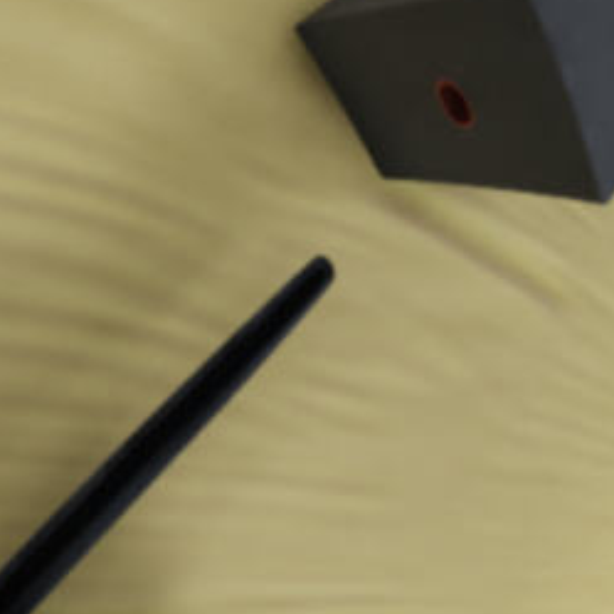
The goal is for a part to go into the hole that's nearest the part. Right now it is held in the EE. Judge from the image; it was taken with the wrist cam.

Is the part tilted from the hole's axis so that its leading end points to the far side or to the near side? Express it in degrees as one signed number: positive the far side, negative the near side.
4
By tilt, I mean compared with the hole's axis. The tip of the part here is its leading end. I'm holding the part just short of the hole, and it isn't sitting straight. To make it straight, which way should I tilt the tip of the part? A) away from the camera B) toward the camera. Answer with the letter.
B
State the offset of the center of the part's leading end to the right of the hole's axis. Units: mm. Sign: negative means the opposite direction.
3.4
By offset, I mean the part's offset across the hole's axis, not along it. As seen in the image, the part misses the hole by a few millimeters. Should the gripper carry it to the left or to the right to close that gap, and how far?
To the left, 3.4 mm
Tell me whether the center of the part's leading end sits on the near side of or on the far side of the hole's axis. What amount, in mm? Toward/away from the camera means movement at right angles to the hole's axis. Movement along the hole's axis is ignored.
Far side, 2.9 mm
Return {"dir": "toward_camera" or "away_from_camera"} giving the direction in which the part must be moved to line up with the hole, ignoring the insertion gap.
{"dir": "toward_camera"}
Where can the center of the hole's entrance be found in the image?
(454, 103)
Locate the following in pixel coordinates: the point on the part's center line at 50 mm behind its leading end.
(62, 538)
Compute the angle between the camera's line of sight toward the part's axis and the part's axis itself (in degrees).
60°
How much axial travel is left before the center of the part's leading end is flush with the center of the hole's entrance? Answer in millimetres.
34.5 mm
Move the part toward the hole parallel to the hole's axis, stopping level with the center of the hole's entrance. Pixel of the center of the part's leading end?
(462, 128)
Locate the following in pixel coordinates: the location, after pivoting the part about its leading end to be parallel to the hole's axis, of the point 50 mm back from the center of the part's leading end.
(67, 541)
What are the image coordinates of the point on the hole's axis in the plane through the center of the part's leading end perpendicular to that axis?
(317, 238)
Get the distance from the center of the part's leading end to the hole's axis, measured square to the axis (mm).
4.5 mm
